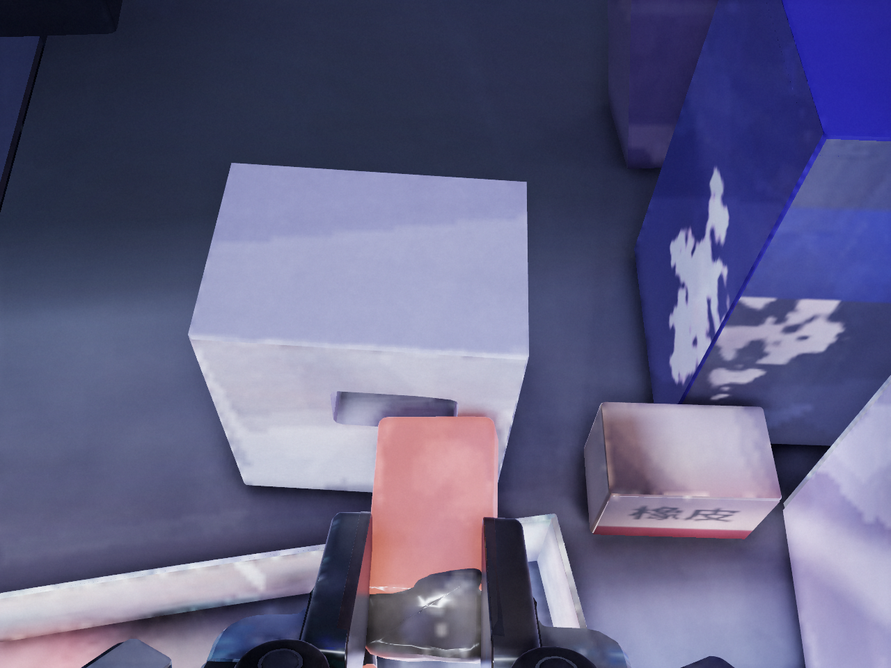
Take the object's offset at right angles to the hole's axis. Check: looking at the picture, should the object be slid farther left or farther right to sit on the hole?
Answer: Farther left
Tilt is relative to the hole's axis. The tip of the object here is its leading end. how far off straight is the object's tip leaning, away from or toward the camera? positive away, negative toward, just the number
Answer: -7°
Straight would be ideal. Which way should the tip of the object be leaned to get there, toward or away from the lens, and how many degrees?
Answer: Away from the lens, 7°
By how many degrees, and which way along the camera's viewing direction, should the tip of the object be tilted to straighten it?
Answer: 7° away from the camera
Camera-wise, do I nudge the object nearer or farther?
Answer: nearer
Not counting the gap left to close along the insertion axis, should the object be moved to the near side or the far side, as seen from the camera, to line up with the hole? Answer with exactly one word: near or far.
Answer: near
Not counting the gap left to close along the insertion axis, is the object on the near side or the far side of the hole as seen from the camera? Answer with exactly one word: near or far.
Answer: far
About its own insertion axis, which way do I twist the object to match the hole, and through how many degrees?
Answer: Clockwise, through 10 degrees.
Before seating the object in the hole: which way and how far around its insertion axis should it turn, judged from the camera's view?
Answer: clockwise 10°
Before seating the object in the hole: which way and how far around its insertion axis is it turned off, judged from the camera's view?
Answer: counterclockwise 10°
